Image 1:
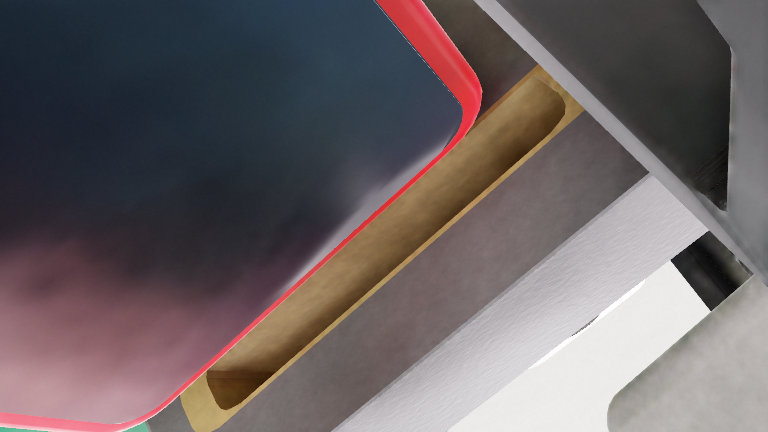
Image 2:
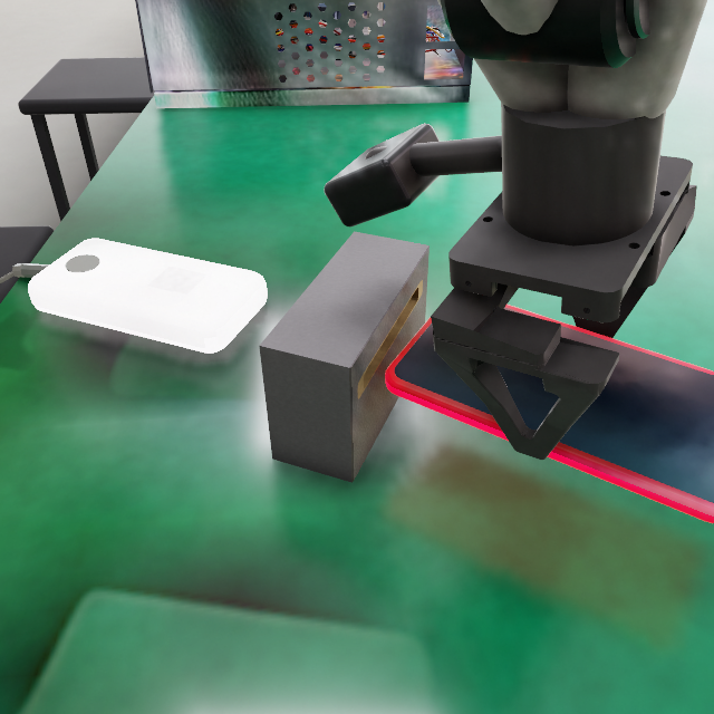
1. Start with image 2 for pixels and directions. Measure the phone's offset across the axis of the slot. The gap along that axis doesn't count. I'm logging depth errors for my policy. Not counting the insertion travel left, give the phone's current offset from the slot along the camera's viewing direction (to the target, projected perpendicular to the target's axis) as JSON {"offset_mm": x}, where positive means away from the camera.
{"offset_mm": 6.3}

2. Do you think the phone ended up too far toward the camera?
No

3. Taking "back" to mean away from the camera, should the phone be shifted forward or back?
forward

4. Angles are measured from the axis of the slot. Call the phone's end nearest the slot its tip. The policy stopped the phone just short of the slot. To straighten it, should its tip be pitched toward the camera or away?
Its tip should be pitched toward the camera.

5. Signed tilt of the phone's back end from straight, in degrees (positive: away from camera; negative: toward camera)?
-8.1°

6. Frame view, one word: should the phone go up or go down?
down

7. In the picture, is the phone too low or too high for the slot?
It's too high in the picture.

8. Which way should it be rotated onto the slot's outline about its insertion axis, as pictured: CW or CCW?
CW

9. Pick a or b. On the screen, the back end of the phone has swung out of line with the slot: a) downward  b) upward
a
